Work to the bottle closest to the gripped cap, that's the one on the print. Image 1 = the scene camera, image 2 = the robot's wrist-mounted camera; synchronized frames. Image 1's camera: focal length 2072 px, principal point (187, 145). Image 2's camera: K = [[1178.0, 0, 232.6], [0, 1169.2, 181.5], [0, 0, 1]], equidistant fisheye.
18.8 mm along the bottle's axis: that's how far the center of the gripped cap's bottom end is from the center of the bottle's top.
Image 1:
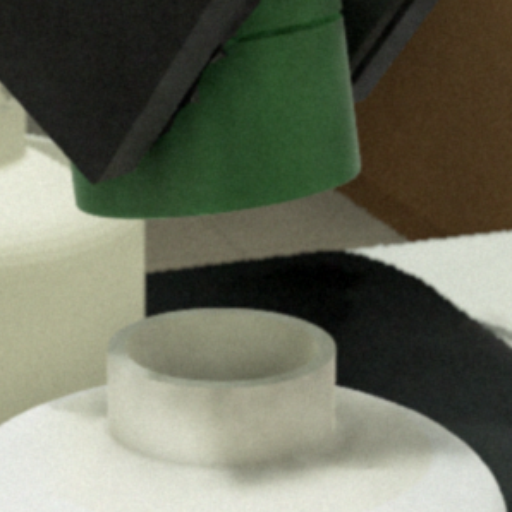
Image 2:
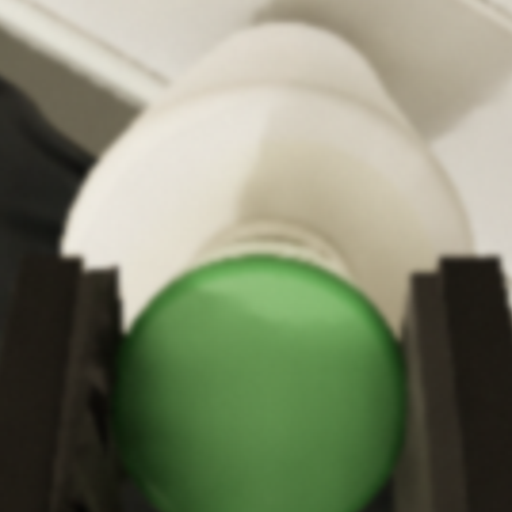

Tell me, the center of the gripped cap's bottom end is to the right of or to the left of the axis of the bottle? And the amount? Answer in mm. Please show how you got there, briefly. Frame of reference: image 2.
Leading end at (262, 367), bottle at (267, 324)
Gap along the axis ≈ 18.8 mm
Pushed straight on, it lands at (264, 323)
Its miss has a component of 3.1 px left
Scale that way ≈ 7.12 px/mm
Offset = 3.1 / 7.12 = 0.4 mm
So: Left, 0.4 mm
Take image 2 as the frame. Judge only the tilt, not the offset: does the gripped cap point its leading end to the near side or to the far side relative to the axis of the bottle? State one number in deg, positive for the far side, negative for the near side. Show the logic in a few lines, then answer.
Leading end at (262, 367)
20 mm back along its center line: (260, 397)
If it were straight, that would be at (258, 428)
The difference has a component of 29.6 px to the near side
At about 8.42 px/mm, that's 29.6 / 8.42 = 3.5 mm
Its rear end leans asin(3.5 / 20) = 10° that way, so its leading end points to the far side
So: 10
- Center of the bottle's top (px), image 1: (220, 344)
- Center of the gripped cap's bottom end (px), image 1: (218, 188)
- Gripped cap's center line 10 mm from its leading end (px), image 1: (206, 100)
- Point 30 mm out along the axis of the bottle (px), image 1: (222, 89)
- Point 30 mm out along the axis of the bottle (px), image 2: (263, 401)
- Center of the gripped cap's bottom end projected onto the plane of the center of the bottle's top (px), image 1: (217, 345)
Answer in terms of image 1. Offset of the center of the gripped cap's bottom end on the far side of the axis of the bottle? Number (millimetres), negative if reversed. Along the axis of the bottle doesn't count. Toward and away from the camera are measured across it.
-0.2
